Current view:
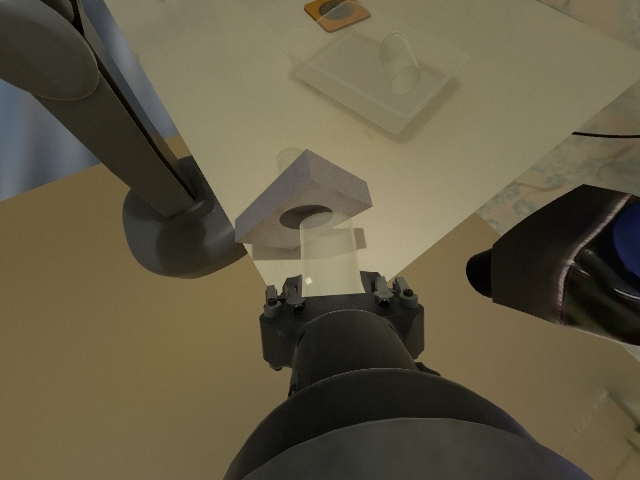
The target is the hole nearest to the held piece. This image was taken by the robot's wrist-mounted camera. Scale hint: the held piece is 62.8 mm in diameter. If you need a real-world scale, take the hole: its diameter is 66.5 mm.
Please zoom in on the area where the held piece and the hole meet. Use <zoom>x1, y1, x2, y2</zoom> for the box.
<zoom>230, 150, 400, 320</zoom>
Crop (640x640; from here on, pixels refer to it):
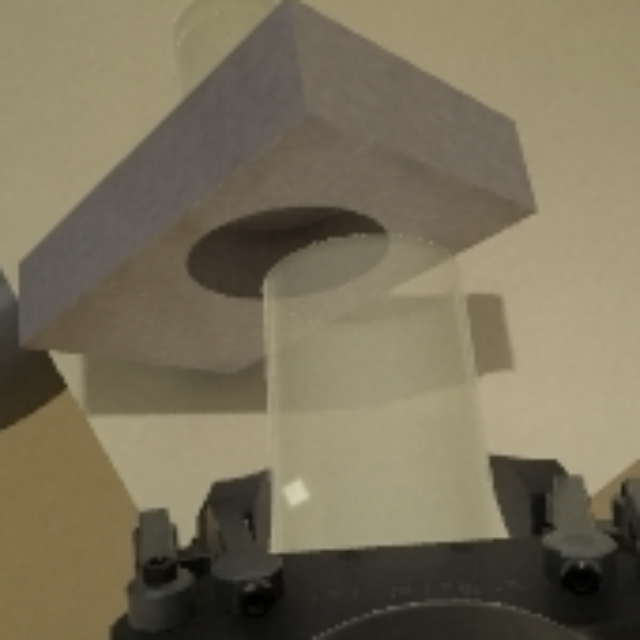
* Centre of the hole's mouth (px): (289, 258)
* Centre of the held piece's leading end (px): (362, 284)
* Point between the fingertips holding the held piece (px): (377, 469)
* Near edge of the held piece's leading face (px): (359, 233)
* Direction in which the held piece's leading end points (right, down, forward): [-0.07, -0.92, 0.39]
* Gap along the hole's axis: 14.6 mm
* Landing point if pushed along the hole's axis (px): (355, 243)
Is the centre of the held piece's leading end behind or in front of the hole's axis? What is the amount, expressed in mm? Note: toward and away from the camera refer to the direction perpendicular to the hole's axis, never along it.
Unclear from this view: probably between 8.0 mm in front and 4.0 mm behind. A closer look or another angle would help.
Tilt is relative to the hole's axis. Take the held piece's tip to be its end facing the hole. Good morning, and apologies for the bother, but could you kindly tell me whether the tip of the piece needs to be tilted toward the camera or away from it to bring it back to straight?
Toward
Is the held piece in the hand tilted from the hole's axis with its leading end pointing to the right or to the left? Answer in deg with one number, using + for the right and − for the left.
+4
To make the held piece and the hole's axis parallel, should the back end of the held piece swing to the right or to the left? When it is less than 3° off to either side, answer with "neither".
Right
